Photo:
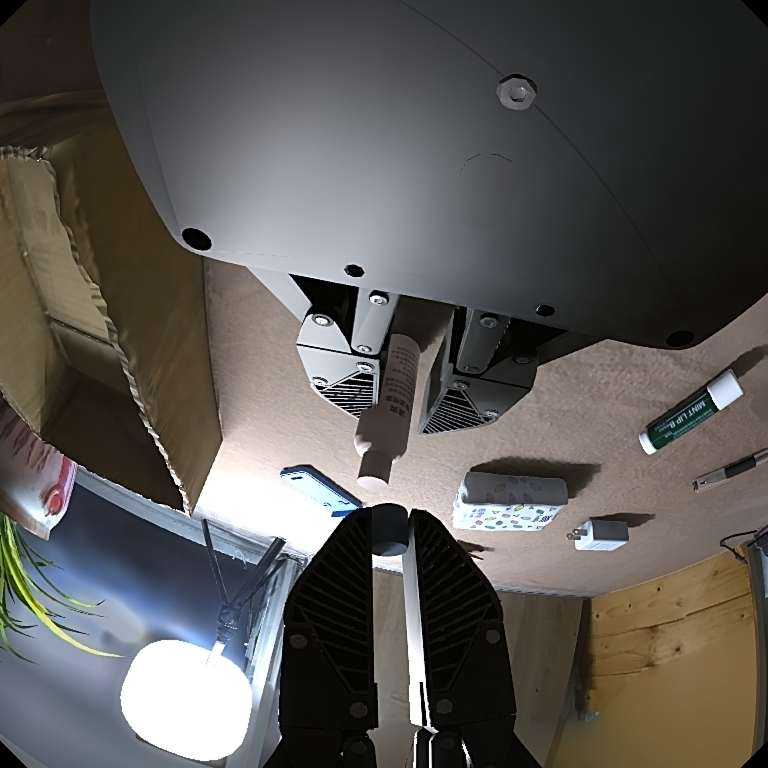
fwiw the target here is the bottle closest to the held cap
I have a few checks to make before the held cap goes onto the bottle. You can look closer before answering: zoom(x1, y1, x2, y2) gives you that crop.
zoom(340, 460, 460, 580)
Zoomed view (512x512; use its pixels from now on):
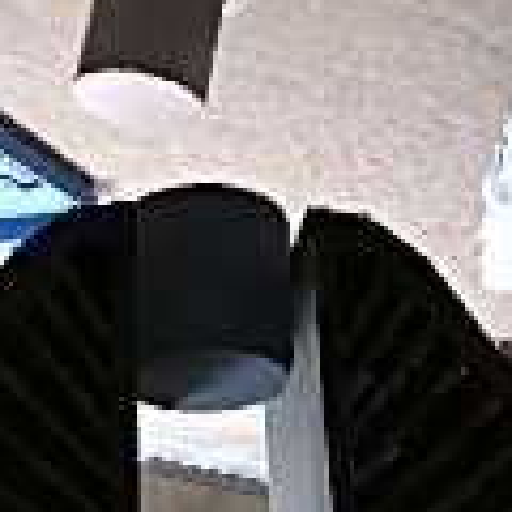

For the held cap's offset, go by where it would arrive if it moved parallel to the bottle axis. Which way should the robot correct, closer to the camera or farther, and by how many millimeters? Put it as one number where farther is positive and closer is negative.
-4.8 mm

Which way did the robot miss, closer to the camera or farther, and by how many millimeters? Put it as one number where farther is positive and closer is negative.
+4.8 mm

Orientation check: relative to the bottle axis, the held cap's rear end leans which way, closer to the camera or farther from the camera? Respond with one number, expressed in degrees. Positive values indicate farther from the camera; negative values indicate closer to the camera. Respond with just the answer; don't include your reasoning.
-8.9

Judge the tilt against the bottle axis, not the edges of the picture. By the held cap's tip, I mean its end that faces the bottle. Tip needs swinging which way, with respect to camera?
Toward the camera.

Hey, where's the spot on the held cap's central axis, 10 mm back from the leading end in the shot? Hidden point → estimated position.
(204, 327)

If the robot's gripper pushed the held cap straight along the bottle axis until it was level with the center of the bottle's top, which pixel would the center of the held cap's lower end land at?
(215, 139)

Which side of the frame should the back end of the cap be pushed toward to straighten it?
Left

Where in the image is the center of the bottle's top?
(137, 102)

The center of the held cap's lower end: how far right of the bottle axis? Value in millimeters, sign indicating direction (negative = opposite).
7.1

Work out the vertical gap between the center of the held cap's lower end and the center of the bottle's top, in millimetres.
8.1

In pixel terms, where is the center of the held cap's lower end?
(200, 223)
